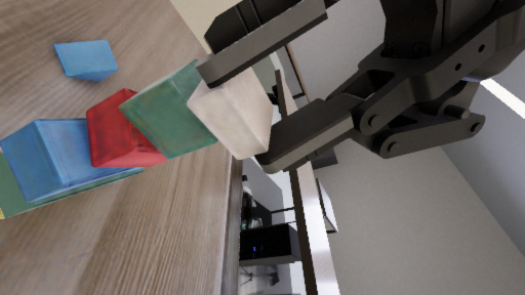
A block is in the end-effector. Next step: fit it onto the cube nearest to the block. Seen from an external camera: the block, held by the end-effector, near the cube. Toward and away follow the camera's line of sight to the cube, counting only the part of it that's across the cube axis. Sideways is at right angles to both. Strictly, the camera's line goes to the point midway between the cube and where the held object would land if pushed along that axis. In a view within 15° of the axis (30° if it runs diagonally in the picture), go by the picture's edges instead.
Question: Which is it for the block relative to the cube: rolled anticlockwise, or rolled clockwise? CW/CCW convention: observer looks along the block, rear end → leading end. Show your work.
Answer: Across its leading end, its midline runs from [199, 80] to [244, 137]
Matched to the cube, that would run from [201, 78] to [242, 140]
So it's rolled about 8° anticlockwise
So: anticlockwise
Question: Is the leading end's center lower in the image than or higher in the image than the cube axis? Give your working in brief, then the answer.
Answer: Leading end at [224, 112], cube at [207, 98]
Gap along the axis ≈ 7.5 mm
Pushed straight on, it lands at [209, 118]
Its miss has a component of 18.9 px toward the bottom of the picture
Scale that way ≈ 2.4 px/mm
Offset = 18.9 / 2.4 = 7.9 mm
So: lower
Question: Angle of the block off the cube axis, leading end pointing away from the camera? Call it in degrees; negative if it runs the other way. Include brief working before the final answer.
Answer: Leading end at [224, 112]
10 mm back along its center line: [244, 104]
If it were straight, that would be at [245, 103]
The difference has a component of 0.9 px nearer to the camera
At about 0.87 px/mm, that's 0.9 / 0.87 = 1.0 mm
Its rear end leans asin(1.0 / 10) = 6° that way, so its leading end points further from the camera
So: 6
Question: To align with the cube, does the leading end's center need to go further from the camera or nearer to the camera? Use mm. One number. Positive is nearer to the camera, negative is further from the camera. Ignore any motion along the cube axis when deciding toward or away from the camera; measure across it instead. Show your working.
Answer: Leading end at [224, 112], cube at [207, 98]
Gap along the axis ≈ 7.5 mm
Pushed straight on, it lands at [209, 118]
Its miss has a component of 7.3 px nearer to the camera
Scale that way ≈ 1.15 px/mm
Offset = 7.3 / 1.15 = 6.3 mm
So: -6.3
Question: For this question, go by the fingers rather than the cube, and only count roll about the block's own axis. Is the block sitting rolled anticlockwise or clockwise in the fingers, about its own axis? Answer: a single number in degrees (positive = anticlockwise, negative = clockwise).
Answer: 8
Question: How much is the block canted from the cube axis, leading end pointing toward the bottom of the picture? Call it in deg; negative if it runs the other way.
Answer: -1
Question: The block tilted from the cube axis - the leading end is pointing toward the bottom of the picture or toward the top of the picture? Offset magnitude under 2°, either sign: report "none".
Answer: none
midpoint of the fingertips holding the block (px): [249, 112]
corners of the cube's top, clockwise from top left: [168, 78], [198, 56], [232, 111], [217, 144]
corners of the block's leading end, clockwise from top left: [210, 62], [249, 117], [237, 161], [183, 104]
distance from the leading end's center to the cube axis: 10.1 mm
